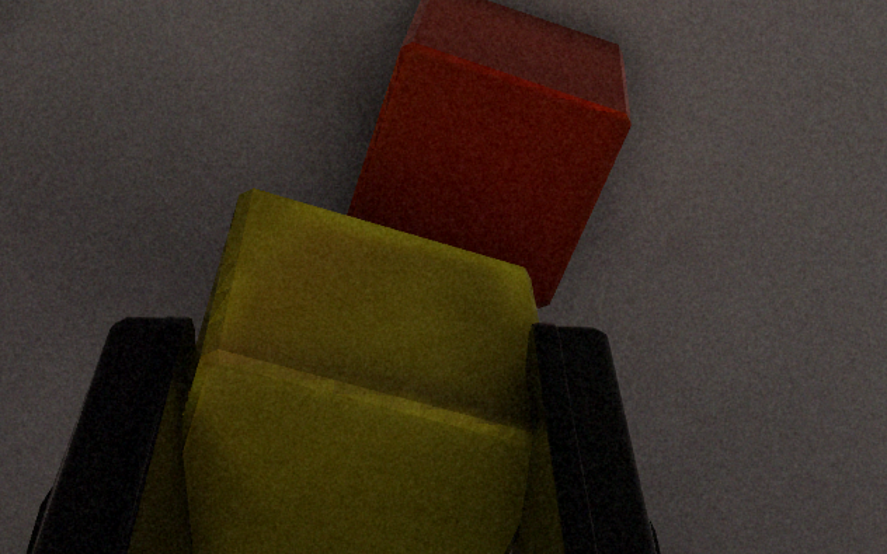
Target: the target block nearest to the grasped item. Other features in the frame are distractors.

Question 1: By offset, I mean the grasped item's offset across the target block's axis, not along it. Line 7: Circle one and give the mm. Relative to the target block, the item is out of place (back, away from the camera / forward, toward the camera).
Back, away from the camera, 6.5 mm
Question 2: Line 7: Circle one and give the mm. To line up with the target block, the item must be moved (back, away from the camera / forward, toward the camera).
Forward, toward the camera, 6.5 mm
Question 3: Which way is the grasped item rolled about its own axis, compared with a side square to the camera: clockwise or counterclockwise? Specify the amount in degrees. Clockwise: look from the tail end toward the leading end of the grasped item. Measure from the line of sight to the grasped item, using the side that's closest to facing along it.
clockwise, 15°
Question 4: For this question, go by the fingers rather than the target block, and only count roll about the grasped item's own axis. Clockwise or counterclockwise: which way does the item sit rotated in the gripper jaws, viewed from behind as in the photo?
Clockwise
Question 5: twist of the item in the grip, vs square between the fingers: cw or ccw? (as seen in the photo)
cw
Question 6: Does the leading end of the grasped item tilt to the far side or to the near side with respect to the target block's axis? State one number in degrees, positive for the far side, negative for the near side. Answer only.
-2
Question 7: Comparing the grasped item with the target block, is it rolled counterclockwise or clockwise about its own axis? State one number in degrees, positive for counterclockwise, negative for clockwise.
-2
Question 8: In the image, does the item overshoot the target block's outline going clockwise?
Yes.
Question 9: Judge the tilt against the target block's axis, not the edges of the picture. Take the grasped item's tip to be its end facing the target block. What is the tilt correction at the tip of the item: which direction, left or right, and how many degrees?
Right, 8°
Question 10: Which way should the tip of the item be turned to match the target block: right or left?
Right
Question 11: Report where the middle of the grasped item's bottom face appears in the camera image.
(347, 343)
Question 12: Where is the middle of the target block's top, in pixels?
(478, 184)
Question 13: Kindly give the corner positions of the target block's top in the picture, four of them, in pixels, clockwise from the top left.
(401, 38), (636, 118), (548, 315), (336, 245)
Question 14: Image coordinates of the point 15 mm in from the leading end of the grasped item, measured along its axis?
(342, 435)
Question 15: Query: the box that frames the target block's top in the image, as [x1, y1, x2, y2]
[336, 38, 636, 315]
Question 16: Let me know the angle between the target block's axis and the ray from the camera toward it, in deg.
25°
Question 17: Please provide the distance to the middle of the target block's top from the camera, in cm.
14.6 cm
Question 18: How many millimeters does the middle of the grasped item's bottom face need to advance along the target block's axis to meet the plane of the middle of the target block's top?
32.1 mm
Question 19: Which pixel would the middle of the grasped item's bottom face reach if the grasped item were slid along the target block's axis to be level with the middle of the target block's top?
(389, 210)
